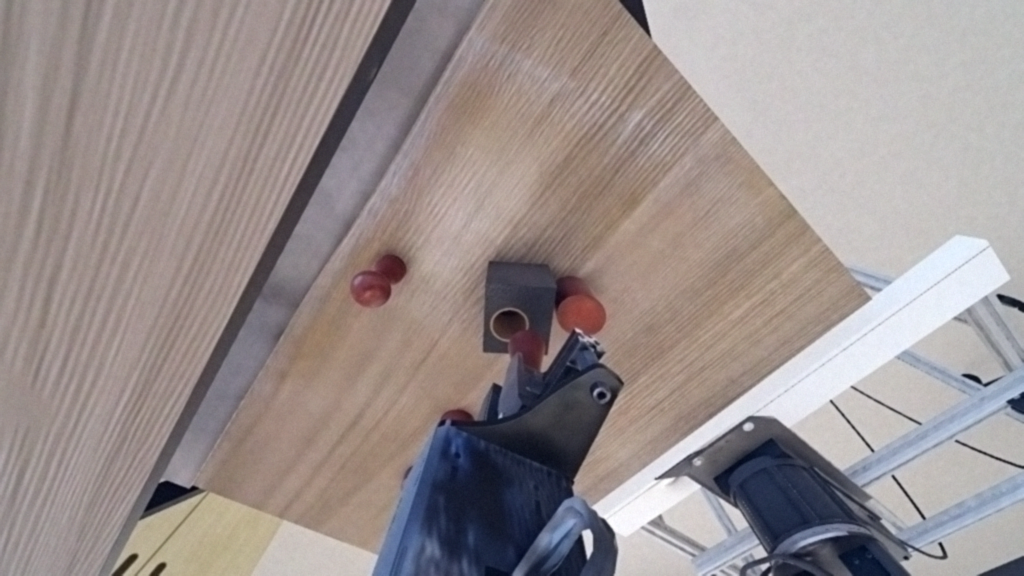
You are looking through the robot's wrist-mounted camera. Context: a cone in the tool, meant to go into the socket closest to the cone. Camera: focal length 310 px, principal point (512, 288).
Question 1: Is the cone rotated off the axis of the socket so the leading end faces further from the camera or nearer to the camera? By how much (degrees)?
further, 10 degrees
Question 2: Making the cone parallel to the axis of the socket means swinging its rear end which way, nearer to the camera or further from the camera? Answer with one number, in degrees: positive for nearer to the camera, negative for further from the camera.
-10
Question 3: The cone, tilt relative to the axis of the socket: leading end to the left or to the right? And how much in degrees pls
right, 3 degrees
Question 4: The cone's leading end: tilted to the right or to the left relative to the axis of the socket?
right
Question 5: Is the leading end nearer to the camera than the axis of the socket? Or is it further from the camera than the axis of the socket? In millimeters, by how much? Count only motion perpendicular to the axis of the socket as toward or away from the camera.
further, 1.3 mm
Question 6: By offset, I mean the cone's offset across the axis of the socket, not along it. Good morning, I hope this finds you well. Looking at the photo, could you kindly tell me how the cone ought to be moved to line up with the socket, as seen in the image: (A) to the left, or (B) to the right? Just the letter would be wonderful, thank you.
A
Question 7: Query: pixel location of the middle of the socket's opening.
(509, 325)
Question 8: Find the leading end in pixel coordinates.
(526, 347)
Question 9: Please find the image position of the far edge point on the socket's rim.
(510, 339)
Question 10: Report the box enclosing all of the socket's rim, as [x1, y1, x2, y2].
[492, 310, 526, 339]
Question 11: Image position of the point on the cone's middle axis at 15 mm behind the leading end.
(526, 357)
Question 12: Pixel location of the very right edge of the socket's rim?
(526, 324)
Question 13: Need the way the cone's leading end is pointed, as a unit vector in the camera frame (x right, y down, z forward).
[0.04, -0.23, 0.97]
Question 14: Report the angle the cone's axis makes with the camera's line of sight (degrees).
24 degrees
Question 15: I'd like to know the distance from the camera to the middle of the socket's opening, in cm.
23.5 cm
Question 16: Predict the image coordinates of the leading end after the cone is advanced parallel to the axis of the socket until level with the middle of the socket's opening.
(524, 325)
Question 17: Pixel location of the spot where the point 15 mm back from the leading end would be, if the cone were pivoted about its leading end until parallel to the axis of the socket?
(528, 360)
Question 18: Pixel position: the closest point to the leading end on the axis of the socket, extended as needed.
(510, 346)
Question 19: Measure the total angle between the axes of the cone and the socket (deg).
10 degrees
